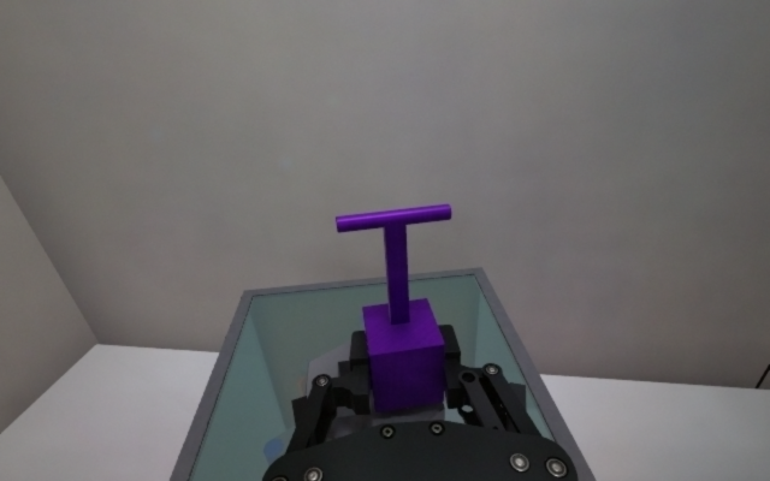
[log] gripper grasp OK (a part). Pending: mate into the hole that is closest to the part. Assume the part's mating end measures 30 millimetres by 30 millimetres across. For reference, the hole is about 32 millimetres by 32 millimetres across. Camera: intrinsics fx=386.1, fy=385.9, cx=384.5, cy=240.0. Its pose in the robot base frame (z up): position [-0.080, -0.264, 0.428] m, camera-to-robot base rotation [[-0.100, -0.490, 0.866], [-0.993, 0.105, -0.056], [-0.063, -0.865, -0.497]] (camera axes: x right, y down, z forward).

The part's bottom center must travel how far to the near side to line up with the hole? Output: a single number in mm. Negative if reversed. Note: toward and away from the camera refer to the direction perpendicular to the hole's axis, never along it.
-4.0

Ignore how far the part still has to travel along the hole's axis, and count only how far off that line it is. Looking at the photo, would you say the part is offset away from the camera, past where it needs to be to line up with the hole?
No

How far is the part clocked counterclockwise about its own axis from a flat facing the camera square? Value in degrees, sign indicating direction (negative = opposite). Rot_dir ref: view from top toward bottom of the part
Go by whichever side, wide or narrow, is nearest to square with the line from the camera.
8

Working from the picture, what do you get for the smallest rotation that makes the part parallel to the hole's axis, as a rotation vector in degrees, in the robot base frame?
[0, -1, 0]

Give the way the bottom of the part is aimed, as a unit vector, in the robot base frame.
[-0.01, 0.00, -1.00]

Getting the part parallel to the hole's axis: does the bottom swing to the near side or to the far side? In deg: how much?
1° to the far side

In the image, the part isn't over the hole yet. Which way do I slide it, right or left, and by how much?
Left, 15.3 mm

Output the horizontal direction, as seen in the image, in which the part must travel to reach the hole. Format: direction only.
left

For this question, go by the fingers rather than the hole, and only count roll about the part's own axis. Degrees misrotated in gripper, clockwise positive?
-6°

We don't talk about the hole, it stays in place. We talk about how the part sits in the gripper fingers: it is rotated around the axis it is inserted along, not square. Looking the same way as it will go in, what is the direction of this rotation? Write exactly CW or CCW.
CCW

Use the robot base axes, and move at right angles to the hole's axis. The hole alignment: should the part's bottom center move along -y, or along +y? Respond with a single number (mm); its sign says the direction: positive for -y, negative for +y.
-15.2

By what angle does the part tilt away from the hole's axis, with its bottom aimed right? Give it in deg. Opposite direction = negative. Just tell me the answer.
0

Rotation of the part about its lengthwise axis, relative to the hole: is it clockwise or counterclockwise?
Counterclockwise

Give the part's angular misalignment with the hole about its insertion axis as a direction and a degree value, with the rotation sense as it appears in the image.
anticlockwise 2 deg

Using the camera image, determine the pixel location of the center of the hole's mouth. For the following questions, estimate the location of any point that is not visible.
(371, 383)

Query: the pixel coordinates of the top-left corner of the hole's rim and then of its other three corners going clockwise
(337, 361), (399, 354), (409, 407), (337, 417)

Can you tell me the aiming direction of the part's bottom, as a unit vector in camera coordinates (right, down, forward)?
[0.06, 0.87, 0.49]

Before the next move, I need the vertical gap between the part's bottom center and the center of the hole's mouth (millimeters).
4.6

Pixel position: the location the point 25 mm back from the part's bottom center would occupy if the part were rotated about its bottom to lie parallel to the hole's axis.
(401, 340)

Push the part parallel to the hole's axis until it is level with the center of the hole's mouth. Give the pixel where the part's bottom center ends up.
(404, 386)
